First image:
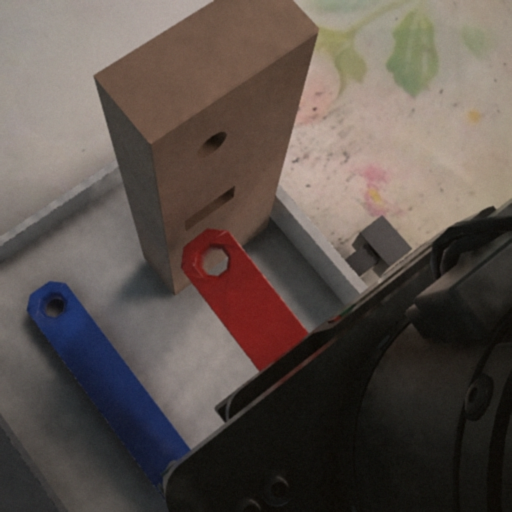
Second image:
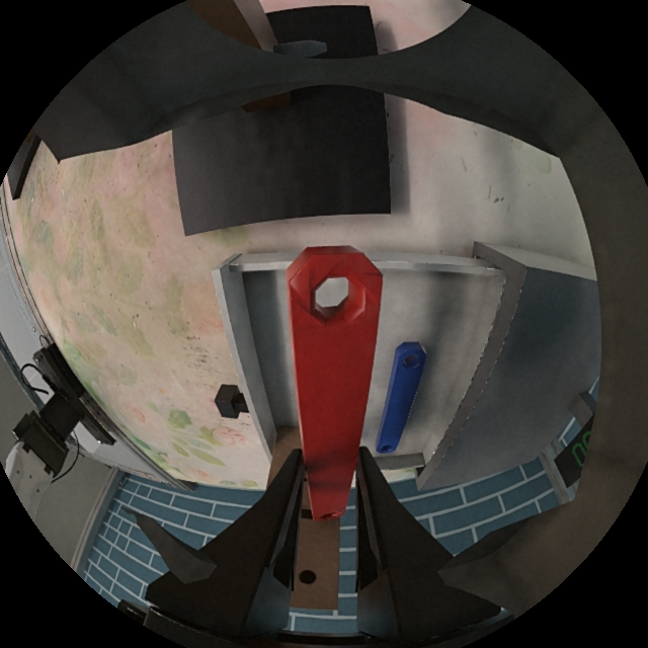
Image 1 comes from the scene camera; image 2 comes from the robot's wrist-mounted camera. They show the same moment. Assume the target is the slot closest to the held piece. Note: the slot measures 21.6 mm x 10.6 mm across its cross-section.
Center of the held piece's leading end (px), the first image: (197, 239)

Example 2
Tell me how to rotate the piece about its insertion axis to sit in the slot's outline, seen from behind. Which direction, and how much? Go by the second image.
Clockwise, 15 degrees

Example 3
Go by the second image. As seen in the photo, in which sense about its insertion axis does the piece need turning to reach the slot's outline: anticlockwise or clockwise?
clockwise

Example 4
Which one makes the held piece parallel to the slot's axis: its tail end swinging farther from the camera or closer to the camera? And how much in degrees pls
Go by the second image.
2° closer

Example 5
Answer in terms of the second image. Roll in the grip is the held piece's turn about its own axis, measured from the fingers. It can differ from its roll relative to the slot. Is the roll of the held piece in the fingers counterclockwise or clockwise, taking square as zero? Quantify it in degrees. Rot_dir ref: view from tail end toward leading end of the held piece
15° counterclockwise
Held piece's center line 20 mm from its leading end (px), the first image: (233, 286)
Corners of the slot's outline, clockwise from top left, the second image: (297, 504), (328, 506), (327, 519), (295, 517)
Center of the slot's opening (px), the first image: (210, 208)
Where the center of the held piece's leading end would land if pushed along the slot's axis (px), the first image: (184, 223)
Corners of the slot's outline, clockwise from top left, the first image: (184, 221), (235, 185), (233, 197), (185, 231)
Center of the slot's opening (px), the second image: (312, 512)
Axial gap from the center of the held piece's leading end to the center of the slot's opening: 7.1 mm
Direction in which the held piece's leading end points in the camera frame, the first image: [-0.61, -0.78, 0.16]
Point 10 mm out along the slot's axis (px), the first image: (227, 230)

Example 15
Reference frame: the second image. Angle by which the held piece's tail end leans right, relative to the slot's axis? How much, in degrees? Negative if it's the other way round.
1

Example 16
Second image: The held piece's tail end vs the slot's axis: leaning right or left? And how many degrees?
1° right
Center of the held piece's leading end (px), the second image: (327, 513)
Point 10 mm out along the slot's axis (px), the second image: (311, 508)

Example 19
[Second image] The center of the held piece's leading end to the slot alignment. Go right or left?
Left

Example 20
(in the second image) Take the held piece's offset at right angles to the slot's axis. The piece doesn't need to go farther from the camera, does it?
Yes, it does.

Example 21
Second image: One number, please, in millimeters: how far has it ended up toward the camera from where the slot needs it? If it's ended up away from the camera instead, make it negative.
+4.6 mm
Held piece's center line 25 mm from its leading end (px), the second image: (328, 502)
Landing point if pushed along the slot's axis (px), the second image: (327, 516)
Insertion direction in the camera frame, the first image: [-0.63, -0.76, 0.19]

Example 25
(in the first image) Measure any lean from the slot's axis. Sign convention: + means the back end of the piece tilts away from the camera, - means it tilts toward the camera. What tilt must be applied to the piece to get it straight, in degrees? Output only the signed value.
-2

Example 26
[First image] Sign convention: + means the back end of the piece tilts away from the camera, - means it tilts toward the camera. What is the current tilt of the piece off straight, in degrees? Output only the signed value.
+2
